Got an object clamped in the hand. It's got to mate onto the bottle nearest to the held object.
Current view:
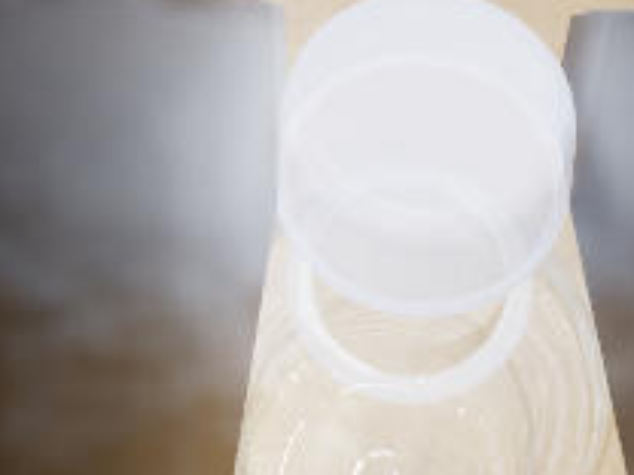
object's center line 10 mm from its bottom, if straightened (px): [425, 135]
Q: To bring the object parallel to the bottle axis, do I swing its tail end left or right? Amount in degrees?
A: left, 0.1°
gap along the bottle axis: 34.0 mm
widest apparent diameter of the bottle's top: 251 px
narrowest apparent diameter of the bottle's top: 242 px
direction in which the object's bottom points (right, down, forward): [-0.04, 0.56, 0.83]
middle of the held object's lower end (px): [419, 176]
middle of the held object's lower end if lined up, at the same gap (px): [425, 171]
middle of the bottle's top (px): [409, 275]
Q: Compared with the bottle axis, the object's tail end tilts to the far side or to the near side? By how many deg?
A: far side, 6.4°
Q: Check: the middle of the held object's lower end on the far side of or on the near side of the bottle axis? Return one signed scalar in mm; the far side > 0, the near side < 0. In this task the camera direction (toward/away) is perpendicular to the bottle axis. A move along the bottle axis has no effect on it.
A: -0.5
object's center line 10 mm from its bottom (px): [427, 124]
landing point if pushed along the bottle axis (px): [405, 279]
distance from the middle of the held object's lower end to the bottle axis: 0.7 mm
